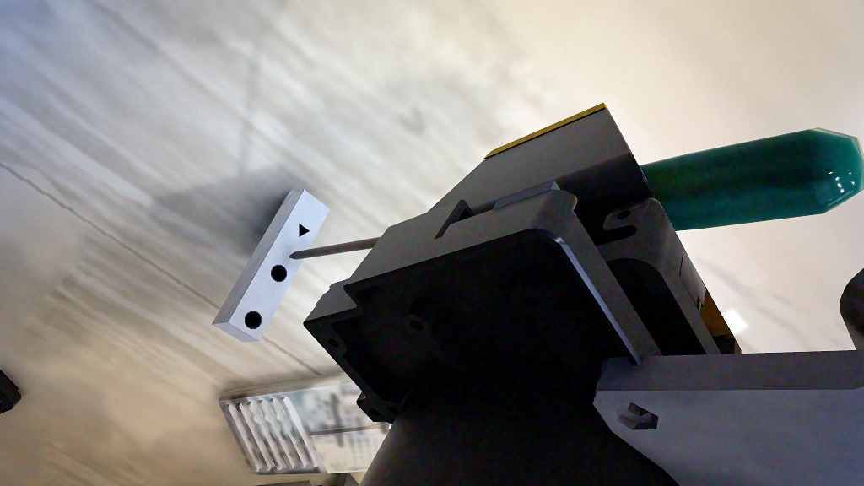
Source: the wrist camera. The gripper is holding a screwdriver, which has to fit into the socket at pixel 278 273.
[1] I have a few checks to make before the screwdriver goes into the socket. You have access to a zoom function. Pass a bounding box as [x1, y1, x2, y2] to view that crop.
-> [230, 210, 330, 310]
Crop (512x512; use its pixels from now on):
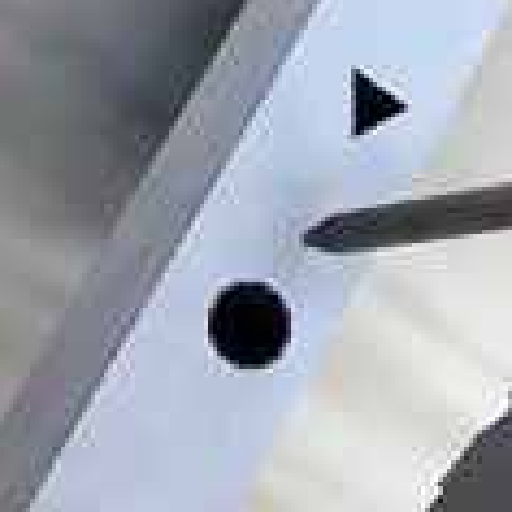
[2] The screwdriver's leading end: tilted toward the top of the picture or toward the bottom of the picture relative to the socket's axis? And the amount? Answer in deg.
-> 3 deg up
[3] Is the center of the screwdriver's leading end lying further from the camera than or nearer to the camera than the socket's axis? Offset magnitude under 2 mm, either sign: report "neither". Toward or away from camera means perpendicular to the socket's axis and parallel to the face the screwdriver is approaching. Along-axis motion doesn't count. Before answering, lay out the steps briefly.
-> Leading end at (306, 239), socket at (250, 325)
Gap along the axis ≈ 1.2 mm
Pushed straight in, it lands at (301, 240)
Its miss has a component of 71.0 px further from the camera
Scale that way ≈ 7.87 px/mm
Offset = 71.0 / 7.87 = 9.0 mm
So: Further
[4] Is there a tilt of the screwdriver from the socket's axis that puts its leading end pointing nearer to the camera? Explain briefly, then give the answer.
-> If it were straight, the screwdriver would be seen about 29° from end-on
It's seen about 25° from end-on
Its rear end leans 29 - 25 = 4° nearer to the camera, so its leading end points further from the camera
So: No
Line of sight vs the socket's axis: 27 deg
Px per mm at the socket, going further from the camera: 8.0
